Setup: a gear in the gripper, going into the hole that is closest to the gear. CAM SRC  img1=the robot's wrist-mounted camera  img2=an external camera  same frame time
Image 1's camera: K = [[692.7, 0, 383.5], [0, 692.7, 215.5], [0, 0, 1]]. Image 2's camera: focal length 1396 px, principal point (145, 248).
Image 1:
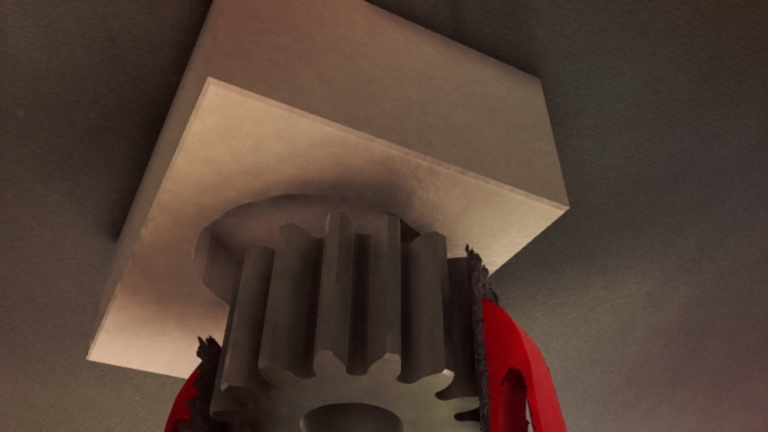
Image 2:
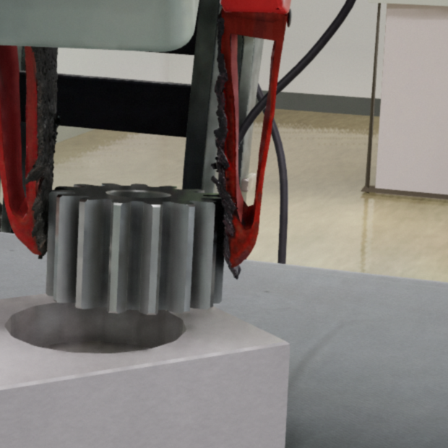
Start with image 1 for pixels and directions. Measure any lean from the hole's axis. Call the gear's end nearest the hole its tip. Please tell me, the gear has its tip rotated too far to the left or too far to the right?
Too far to the right.
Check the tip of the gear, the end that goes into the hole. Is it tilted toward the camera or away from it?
Away from it
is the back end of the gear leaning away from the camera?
no
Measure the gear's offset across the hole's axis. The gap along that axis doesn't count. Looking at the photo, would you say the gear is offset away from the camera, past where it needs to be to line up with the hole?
No
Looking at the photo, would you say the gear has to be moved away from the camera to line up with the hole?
Yes
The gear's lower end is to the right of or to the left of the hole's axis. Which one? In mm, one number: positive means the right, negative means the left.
8.1
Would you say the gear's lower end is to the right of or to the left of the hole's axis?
Right
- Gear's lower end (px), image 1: (358, 292)
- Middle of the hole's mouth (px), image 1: (314, 268)
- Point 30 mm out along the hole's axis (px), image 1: (305, 425)
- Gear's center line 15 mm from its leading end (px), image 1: (354, 368)
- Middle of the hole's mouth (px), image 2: (95, 325)
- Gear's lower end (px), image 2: (133, 296)
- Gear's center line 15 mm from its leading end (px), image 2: (136, 235)
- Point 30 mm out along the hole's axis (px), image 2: (97, 204)
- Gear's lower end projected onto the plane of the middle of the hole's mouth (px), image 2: (133, 327)
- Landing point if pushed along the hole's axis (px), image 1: (358, 256)
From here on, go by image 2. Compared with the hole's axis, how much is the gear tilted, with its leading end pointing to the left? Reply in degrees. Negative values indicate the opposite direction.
1
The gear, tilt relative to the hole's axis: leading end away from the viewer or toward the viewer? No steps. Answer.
Toward
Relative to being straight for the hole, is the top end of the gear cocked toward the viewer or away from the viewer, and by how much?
Away from the viewer, 5°
